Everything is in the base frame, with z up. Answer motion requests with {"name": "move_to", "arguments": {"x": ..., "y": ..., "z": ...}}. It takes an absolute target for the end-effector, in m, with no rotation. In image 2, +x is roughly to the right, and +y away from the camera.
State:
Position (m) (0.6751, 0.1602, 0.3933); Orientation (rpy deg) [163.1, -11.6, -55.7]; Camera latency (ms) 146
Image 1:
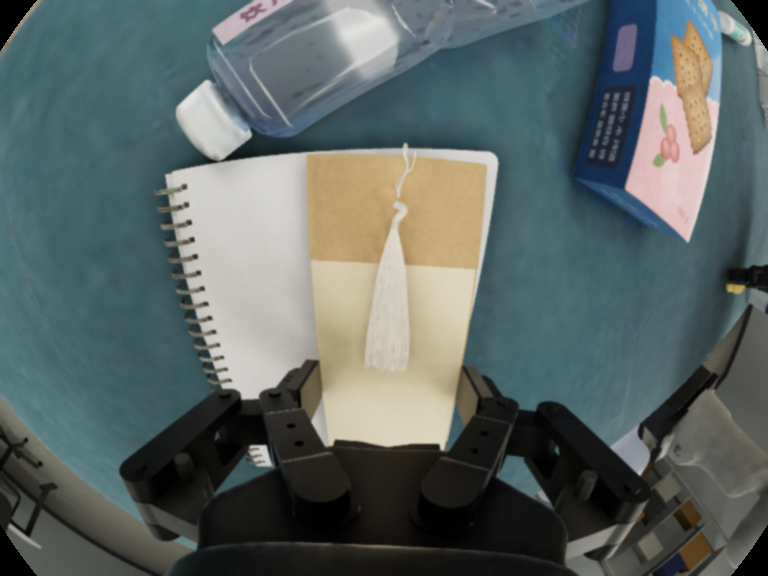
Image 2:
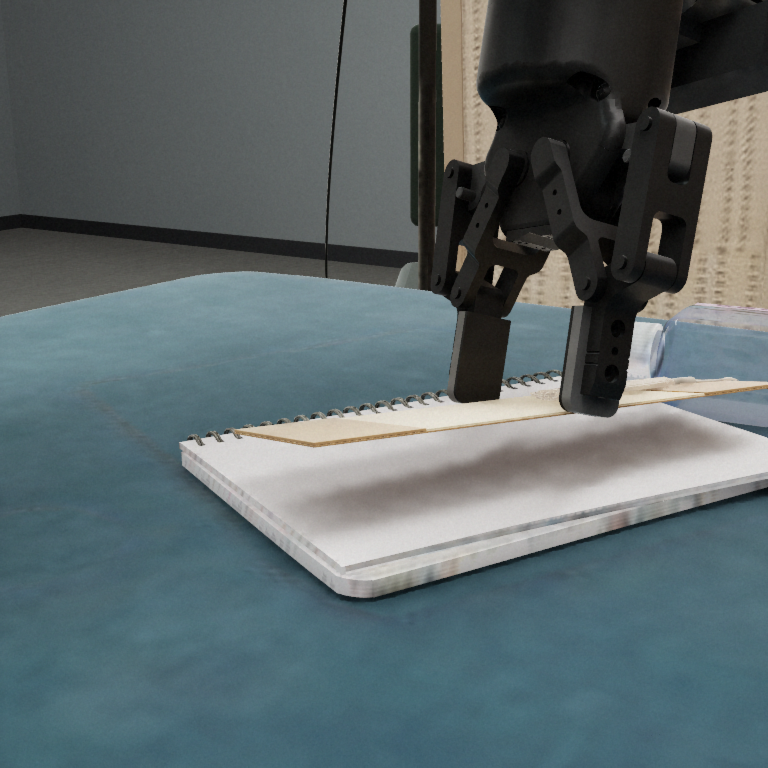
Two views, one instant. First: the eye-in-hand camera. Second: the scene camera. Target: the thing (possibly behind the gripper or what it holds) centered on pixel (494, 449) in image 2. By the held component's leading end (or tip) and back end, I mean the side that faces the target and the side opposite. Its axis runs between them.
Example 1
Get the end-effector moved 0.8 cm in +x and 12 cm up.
{"name": "move_to", "arguments": {"x": 0.6831, "y": 0.1602, "z": 0.5133}}
